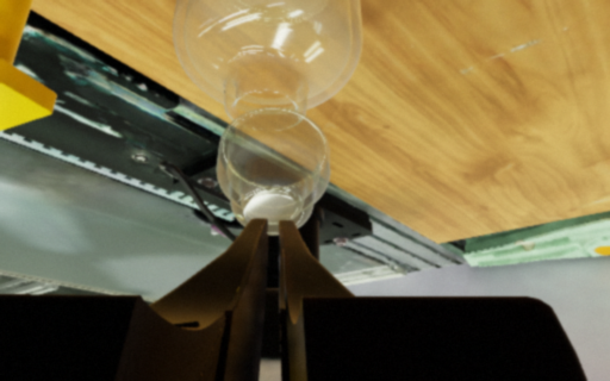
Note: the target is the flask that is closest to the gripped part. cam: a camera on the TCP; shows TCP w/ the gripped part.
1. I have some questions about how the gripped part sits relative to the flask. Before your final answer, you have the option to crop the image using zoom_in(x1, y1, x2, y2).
zoom_in(160, 0, 400, 240)
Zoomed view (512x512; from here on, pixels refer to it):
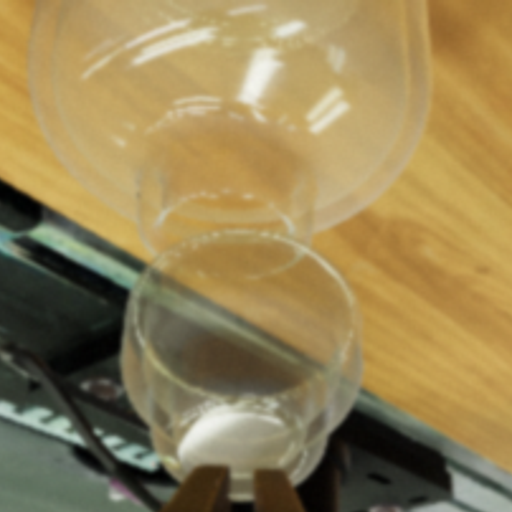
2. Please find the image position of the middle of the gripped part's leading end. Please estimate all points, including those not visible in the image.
(244, 323)
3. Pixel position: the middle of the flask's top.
(225, 240)
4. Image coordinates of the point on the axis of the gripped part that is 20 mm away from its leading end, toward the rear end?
(240, 405)
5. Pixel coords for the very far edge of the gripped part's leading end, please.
(239, 407)
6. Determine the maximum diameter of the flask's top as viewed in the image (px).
169
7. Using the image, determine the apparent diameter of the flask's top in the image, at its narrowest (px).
92
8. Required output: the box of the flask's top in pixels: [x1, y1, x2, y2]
[141, 190, 309, 284]
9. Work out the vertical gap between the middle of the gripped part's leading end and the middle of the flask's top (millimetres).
17.1
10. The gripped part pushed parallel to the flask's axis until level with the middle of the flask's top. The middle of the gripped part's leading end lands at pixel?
(247, 236)
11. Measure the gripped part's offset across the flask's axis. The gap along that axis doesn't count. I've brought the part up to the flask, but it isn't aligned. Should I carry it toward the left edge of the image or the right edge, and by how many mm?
The left edge, 3.9 mm
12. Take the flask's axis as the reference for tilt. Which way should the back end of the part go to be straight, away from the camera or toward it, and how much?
Away from the camera, 22 degrees.
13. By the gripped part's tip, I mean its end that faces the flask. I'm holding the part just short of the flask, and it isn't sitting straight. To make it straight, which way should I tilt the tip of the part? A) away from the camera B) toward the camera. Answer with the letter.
B
